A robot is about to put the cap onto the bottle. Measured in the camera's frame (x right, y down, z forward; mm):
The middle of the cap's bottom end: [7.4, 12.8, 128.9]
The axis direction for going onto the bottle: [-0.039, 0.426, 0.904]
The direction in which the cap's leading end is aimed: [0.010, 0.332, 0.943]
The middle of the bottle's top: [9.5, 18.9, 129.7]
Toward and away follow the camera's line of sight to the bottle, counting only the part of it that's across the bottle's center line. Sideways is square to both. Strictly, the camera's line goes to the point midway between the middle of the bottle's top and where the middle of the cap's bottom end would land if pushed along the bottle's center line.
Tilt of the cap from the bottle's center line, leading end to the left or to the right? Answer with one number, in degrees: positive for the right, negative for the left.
1
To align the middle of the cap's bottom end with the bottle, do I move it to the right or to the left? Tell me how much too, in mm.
3.8 mm right
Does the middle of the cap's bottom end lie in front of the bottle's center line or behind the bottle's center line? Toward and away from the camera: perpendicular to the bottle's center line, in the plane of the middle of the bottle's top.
behind
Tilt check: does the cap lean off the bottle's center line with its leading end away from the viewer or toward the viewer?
away
